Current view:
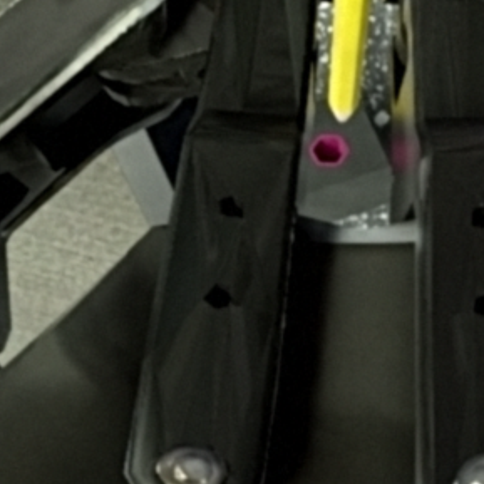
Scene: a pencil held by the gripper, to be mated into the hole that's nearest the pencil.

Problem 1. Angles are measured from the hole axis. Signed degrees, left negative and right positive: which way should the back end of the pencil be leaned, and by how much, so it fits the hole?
-5°
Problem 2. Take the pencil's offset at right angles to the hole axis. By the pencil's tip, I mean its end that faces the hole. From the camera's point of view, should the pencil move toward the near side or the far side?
Toward the far side.
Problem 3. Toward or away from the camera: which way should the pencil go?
Away from the camera
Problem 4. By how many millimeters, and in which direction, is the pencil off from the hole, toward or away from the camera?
6 mm toward the camera
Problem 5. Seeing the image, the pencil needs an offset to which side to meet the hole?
The left
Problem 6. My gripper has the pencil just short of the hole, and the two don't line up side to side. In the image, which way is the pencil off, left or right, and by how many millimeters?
Right, 4 mm
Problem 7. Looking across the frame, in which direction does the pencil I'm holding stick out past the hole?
To the right.
